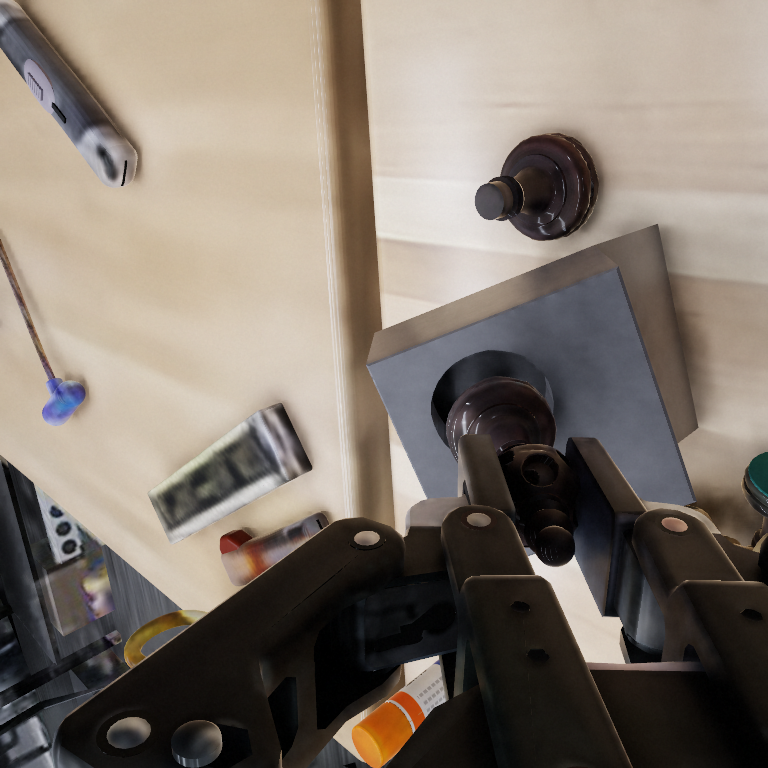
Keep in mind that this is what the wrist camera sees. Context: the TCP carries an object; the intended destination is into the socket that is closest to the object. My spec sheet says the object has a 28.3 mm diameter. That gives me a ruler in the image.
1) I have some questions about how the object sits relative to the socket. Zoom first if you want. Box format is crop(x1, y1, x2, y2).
crop(270, 320, 660, 710)
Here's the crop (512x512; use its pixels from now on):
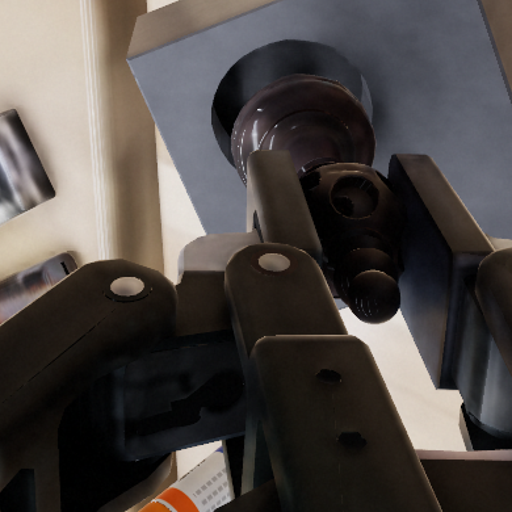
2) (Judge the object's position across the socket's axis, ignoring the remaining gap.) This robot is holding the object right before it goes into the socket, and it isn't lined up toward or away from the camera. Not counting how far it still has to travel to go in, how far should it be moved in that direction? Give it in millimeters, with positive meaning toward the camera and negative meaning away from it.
+3.4 mm
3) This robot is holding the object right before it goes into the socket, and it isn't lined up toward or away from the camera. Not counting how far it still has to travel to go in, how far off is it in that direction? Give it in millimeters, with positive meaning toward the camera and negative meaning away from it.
-3.4 mm
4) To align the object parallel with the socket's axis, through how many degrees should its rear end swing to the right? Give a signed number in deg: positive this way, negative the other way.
-6
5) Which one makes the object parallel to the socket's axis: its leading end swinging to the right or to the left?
right
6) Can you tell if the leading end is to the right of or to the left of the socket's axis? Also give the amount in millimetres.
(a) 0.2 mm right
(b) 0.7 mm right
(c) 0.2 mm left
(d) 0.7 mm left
b
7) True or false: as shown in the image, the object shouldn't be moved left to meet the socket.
False
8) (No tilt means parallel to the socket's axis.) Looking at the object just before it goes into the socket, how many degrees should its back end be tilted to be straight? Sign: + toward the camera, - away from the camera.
-2°
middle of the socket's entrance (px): [291, 115]
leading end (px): [299, 138]
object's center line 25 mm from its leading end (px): [323, 184]
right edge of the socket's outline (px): [373, 100]
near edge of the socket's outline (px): [276, 39]
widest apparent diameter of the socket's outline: 162 px
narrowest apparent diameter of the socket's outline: 147 px
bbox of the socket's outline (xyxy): [211, 39, 372, 189]
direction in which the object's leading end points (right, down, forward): [-0.03, -0.28, 0.96]
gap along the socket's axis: 4.6 mm
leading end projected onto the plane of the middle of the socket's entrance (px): [297, 130]
